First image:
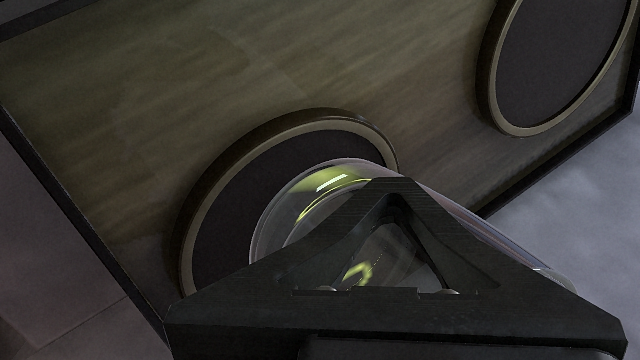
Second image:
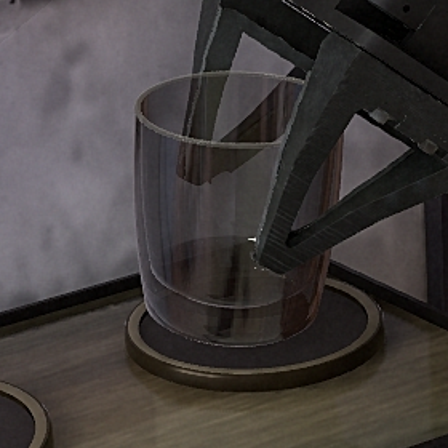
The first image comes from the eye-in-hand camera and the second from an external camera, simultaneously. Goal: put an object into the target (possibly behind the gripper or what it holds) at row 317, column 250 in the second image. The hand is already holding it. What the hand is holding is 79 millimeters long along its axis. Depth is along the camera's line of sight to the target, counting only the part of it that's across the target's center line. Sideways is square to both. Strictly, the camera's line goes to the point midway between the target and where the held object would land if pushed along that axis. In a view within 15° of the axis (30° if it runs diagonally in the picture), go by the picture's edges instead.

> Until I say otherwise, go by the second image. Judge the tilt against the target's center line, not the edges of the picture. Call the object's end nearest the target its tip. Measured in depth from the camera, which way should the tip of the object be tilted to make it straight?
Toward the camera
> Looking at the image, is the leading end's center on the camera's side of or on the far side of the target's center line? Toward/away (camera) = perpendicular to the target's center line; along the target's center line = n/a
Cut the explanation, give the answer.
camera's side
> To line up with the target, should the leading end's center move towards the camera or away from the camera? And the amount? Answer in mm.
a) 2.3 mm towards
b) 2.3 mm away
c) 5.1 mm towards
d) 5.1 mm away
b
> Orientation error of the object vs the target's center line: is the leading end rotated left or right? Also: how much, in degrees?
6° left
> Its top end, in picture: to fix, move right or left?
left
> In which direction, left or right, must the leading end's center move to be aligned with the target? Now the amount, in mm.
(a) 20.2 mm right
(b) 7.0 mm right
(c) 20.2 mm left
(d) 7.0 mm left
b
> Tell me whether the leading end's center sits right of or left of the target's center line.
left
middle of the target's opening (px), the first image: (301, 233)
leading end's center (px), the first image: (328, 236)
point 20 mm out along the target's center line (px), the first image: (332, 267)
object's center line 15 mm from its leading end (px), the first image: (350, 257)
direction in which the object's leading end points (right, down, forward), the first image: [-0.48, -0.42, 0.77]
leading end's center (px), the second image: (230, 305)
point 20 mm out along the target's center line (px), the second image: (246, 267)
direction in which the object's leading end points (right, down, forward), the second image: [0.06, 0.91, 0.40]
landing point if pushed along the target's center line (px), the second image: (231, 321)
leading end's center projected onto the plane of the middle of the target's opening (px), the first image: (318, 226)
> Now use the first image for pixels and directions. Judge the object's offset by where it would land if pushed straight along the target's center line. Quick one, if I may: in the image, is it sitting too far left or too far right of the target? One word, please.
right
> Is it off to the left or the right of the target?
right
